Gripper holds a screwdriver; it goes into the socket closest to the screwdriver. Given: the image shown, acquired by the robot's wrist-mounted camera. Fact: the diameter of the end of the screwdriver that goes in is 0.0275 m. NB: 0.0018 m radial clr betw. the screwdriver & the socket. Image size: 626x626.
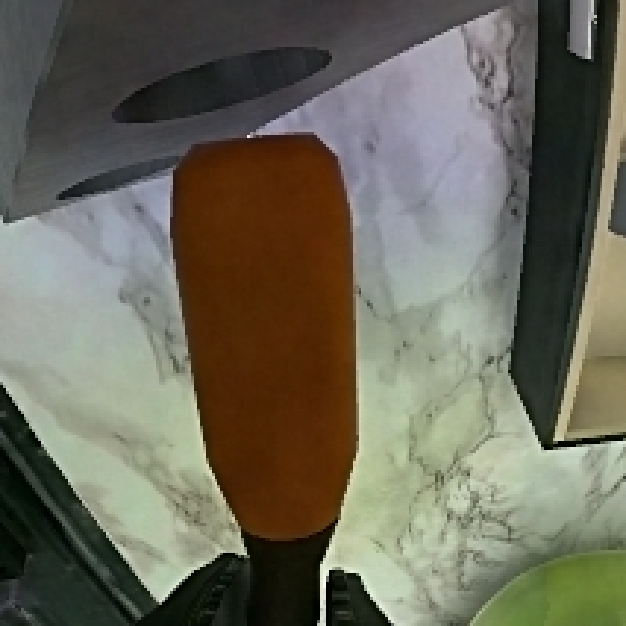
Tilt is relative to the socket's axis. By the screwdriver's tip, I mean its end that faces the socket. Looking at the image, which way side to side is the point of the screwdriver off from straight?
Right

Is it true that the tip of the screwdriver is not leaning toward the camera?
No

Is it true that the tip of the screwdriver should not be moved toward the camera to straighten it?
Yes

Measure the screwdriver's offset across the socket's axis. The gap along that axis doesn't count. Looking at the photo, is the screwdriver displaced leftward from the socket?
No

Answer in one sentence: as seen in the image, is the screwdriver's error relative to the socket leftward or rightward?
Its error is rightward.

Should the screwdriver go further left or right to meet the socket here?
left

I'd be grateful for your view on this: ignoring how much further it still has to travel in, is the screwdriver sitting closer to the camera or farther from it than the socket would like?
farther

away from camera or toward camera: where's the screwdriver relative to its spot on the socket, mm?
away from camera, 8 mm

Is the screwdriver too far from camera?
Yes
